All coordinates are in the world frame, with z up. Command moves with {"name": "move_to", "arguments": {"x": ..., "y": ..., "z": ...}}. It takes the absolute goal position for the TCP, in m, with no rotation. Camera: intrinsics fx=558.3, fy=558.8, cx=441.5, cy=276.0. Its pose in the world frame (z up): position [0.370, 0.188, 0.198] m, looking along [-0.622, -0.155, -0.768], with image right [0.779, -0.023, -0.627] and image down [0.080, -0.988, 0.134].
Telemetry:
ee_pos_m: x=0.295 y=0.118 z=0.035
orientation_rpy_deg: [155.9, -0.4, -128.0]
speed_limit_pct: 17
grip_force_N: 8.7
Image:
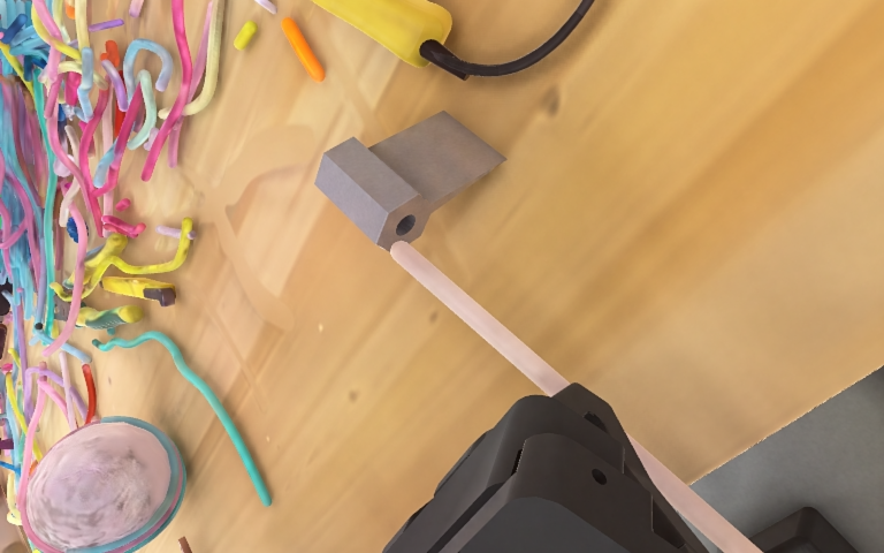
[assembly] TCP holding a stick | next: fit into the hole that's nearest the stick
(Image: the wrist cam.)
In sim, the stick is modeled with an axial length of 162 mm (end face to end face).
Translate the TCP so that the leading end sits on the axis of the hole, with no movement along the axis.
{"name": "move_to", "arguments": {"x": 0.298, "y": 0.122, "z": 0.028}}

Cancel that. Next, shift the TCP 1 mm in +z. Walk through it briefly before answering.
Now at x=0.295 y=0.118 z=0.035
Move by x=0.000 y=0.000 z=0.001
x: 0.295 + 0.000 = 0.295
y: 0.118 + 0.000 = 0.118
z: 0.035 + 0.001 = 0.036
Answer: {"name": "move_to", "arguments": {"x": 0.295, "y": 0.118, "z": 0.036}}
